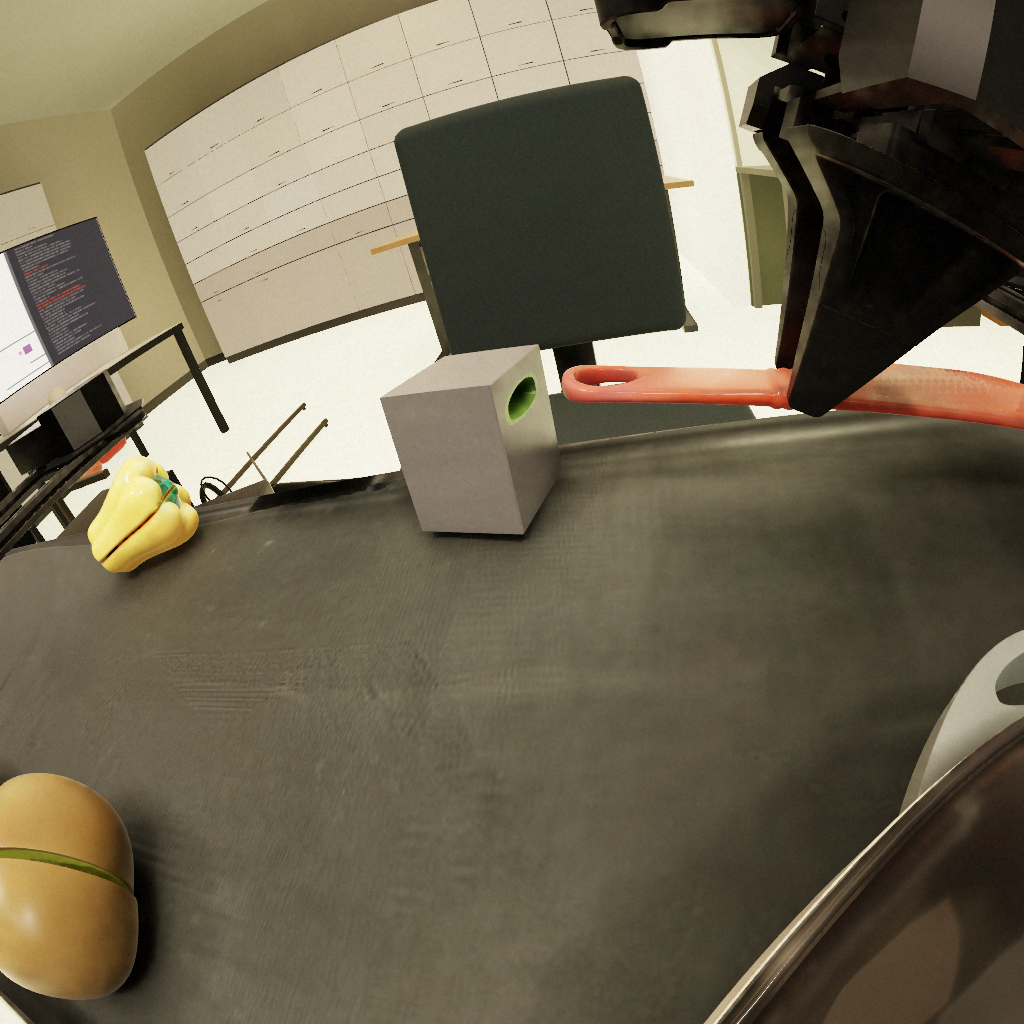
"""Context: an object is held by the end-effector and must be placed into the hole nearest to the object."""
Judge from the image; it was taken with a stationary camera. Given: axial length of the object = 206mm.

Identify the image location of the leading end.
(562, 383)
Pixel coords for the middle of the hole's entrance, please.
(522, 397)
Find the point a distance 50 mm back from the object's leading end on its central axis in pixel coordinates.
(723, 382)
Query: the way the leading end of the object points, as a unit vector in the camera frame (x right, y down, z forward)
[-0.95, -0.03, 0.31]
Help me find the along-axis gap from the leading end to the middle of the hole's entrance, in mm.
15 mm
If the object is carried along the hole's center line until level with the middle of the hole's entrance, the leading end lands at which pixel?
(519, 386)
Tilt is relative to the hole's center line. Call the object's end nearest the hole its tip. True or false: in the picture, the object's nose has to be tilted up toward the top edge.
False
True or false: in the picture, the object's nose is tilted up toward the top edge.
True
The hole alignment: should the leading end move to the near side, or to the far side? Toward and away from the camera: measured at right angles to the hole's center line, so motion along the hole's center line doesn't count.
Far side
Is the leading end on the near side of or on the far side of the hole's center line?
Near side
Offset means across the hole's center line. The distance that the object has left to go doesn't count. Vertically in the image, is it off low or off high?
High
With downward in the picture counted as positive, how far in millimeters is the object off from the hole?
-3 mm
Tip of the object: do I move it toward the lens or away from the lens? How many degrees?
Away from the lens, 5°
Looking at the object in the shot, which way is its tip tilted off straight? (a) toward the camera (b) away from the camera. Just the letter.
a
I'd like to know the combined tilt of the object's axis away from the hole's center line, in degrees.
6 degrees
